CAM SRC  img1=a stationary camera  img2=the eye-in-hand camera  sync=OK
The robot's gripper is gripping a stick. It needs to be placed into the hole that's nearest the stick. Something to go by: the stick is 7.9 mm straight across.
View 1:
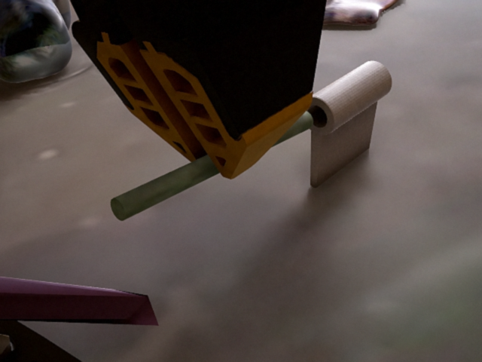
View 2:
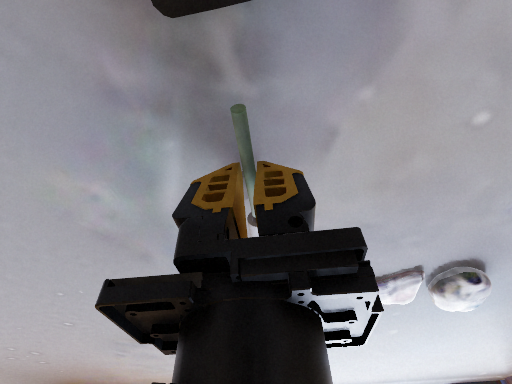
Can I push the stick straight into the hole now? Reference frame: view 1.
No. Swing the stick's rear end 4.9° down in the image and 3.9° away from the camera, pivoting on its leading end. Shift the stick 1.5 mm down in the image and 1.3 mm away from the camera. Then slide it straight in.
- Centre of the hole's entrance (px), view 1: (317, 116)
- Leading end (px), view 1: (305, 119)
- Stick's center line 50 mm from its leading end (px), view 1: (220, 160)
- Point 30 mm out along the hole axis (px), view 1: (271, 146)
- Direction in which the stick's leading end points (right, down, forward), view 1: [0.69, -0.36, 0.62]
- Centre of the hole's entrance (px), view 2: (258, 217)
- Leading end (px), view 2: (257, 213)
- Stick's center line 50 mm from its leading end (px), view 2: (249, 170)
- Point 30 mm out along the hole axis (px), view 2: (254, 191)
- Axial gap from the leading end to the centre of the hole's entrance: 7.9 mm
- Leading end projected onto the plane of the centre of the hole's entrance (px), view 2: (258, 219)
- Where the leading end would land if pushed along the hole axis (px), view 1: (317, 112)
